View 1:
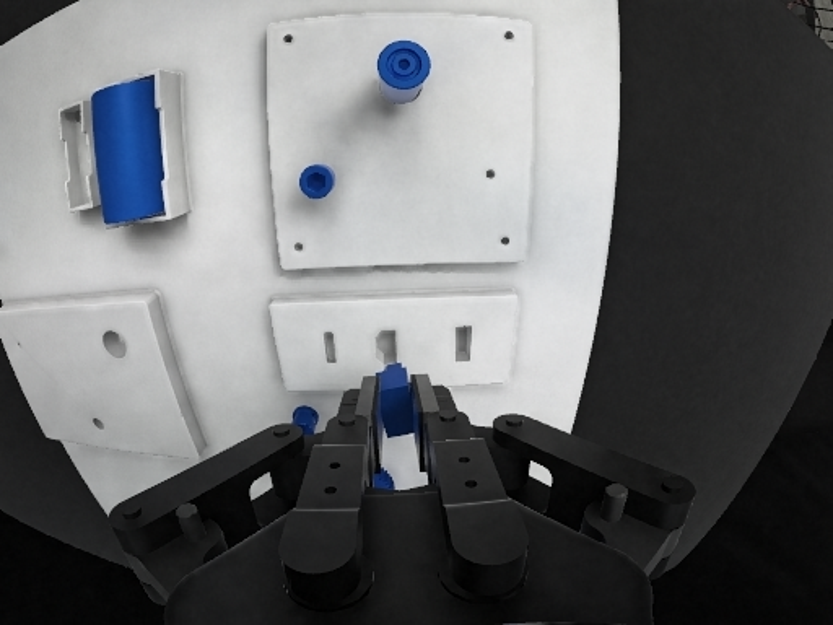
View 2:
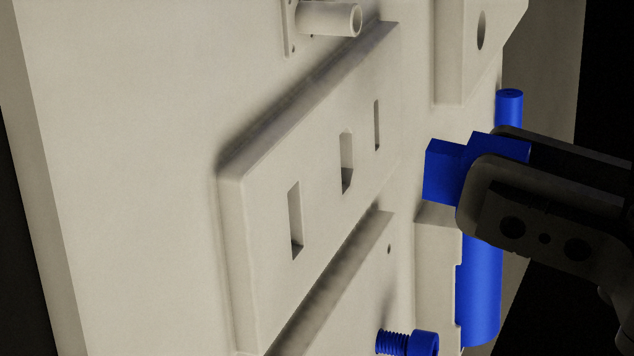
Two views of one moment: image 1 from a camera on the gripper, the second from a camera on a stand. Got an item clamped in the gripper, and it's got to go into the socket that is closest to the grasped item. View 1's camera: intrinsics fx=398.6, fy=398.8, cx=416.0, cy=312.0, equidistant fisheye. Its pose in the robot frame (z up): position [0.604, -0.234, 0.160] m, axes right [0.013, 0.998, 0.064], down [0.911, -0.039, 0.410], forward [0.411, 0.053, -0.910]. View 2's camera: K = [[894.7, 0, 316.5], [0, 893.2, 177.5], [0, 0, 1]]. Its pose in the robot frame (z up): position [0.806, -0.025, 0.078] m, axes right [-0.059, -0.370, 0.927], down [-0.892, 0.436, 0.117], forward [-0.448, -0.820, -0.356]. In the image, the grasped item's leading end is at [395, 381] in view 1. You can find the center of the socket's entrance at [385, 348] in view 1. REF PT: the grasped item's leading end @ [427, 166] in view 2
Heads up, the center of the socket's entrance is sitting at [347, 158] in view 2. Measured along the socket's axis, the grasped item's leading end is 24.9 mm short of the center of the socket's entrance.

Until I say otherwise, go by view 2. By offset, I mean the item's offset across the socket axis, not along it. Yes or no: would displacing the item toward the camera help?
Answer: No
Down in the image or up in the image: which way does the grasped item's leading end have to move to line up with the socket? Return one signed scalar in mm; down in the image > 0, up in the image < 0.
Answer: 0.3
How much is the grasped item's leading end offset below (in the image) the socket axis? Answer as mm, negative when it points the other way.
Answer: -0.3
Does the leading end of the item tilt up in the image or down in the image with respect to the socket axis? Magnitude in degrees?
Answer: Up, 6.1 deg
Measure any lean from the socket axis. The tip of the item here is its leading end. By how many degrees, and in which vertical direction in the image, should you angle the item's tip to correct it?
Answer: 6.1° down
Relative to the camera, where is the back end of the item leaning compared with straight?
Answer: Away from the camera
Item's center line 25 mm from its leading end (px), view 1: [397, 412]
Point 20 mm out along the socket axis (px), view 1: [385, 370]
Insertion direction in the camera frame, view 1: [-0.06, -0.41, 0.91]
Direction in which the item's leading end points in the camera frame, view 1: [-0.07, -0.30, 0.95]
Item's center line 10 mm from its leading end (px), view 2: [464, 174]
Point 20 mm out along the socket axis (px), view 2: [415, 166]
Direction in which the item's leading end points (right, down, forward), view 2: [-0.93, -0.22, 0.30]
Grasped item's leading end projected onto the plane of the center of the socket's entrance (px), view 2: [341, 156]
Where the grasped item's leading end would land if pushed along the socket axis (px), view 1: [394, 352]
